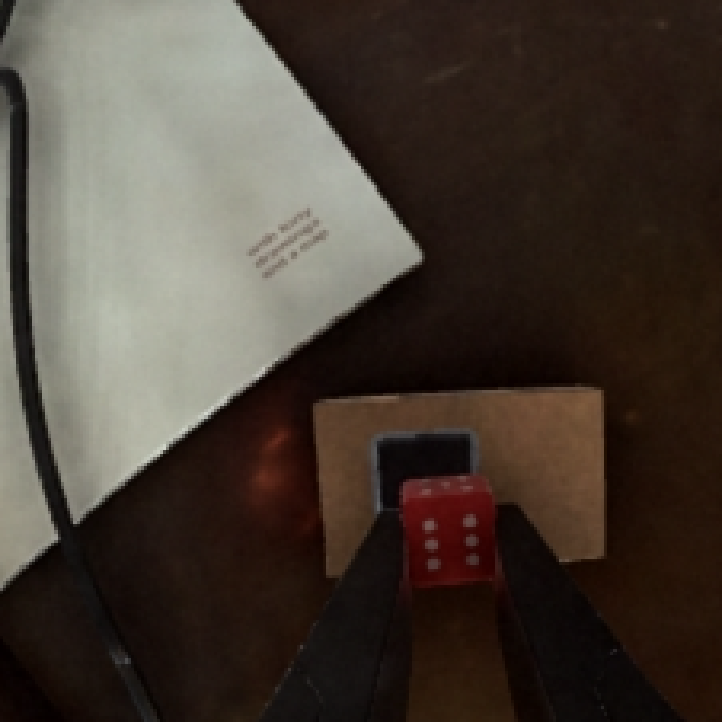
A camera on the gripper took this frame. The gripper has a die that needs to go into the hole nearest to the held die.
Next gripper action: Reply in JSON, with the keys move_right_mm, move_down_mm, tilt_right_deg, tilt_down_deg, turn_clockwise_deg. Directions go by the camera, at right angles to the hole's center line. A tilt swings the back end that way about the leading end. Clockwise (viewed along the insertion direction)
{"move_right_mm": -3.3, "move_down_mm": -5.0, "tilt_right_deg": 0, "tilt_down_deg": -5, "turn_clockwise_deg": 2}
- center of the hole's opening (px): x=426, y=485
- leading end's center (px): x=446, y=516
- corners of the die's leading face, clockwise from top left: x=400, y=479, x=485, y=471, x=491, y=551, x=409, y=560
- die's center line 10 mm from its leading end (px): x=450, y=534
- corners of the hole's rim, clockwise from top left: x=373, y=438, x=473, y=432, x=478, y=530, x=380, y=536
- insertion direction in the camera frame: [-0.06, -0.19, 0.98]
